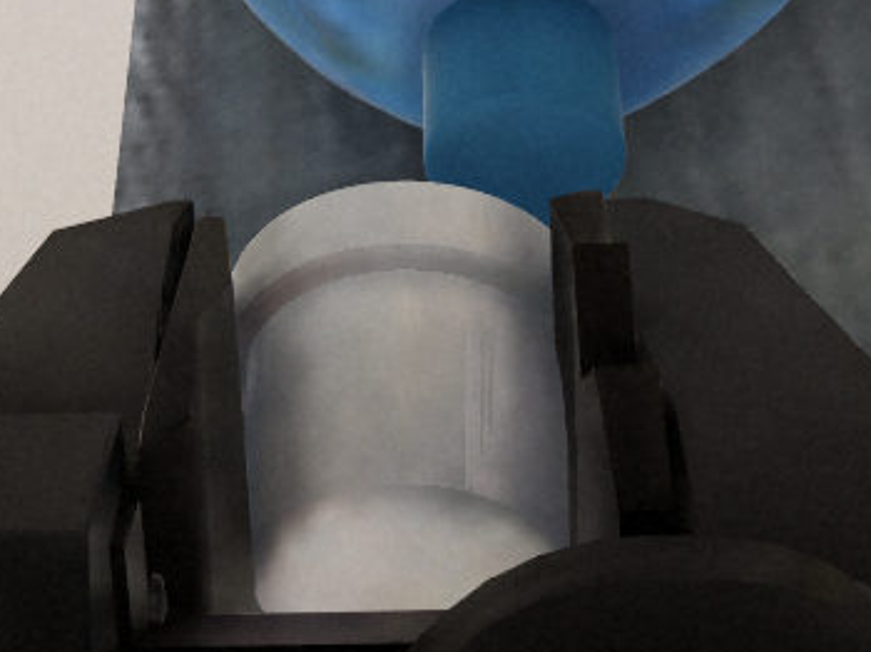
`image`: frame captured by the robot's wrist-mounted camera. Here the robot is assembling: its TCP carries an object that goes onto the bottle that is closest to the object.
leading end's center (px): (406, 304)
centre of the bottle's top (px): (525, 165)
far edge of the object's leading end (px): (413, 419)
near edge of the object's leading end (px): (398, 176)
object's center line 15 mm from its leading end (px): (407, 477)
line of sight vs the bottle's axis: 48.6°
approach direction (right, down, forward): [0.05, -0.69, 0.73]
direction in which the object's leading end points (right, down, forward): [0.05, -0.63, 0.77]
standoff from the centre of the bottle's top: 15.5 mm
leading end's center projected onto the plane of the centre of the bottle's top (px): (405, 141)
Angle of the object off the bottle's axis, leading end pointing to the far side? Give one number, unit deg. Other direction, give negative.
3.9
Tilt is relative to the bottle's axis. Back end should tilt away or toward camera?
away
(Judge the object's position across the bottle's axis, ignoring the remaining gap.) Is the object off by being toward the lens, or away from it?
Toward the lens, 3.0 mm.
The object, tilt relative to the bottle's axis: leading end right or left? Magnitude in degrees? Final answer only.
left, 0.2°
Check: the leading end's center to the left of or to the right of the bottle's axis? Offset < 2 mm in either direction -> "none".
left
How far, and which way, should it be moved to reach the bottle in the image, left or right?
9.0 mm right
